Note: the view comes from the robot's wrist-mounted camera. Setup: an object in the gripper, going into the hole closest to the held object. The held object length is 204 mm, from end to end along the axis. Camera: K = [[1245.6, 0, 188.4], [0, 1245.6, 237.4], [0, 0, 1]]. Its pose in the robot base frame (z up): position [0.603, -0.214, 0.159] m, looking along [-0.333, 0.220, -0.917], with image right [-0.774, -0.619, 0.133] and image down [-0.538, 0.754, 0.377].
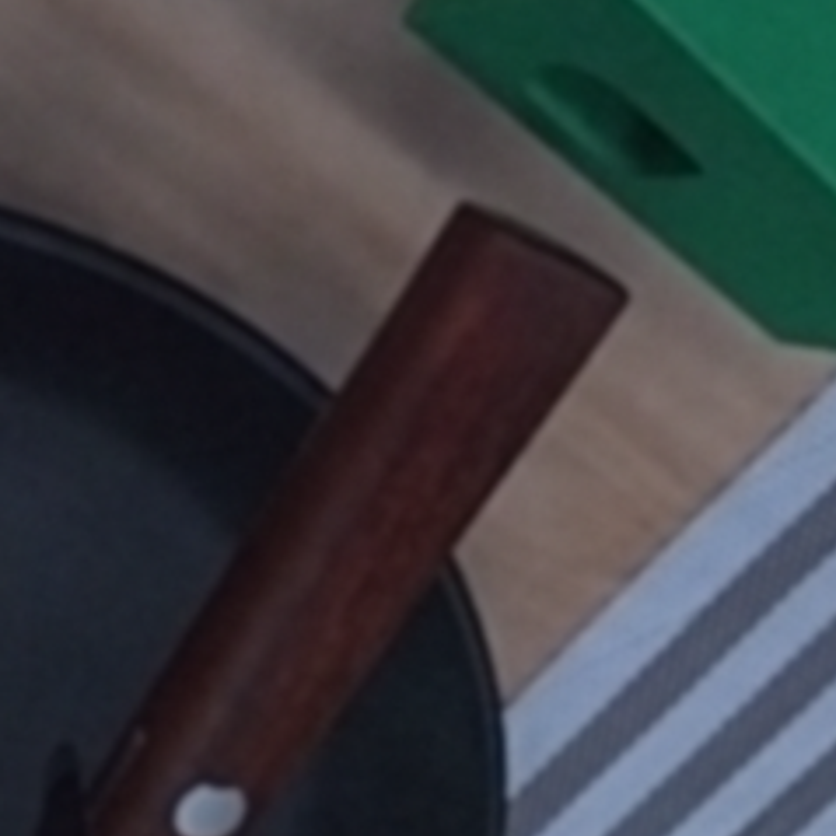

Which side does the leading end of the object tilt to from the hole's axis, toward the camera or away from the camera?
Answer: toward
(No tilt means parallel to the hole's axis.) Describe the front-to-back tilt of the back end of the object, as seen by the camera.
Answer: Leaning away from the camera
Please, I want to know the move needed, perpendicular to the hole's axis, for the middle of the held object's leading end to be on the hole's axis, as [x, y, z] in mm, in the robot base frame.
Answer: [-0.1, 0.2, -0.5]
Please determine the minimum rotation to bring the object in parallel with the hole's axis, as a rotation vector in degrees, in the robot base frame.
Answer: [20, 3, -6]
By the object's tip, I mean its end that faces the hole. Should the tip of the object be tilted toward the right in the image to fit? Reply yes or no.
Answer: no
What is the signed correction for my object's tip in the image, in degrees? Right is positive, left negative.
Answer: -5°
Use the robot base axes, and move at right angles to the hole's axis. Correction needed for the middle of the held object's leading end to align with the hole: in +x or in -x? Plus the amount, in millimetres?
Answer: 0 mm
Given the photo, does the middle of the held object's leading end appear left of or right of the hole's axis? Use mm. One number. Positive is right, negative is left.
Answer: 0
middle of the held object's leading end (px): (546, 234)
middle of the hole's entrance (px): (604, 122)
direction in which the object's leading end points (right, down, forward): [0.51, -0.84, -0.18]
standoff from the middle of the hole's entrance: 12 mm
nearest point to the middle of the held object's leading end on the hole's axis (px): (543, 235)
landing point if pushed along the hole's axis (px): (607, 122)
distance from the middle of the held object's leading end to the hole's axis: 1 mm
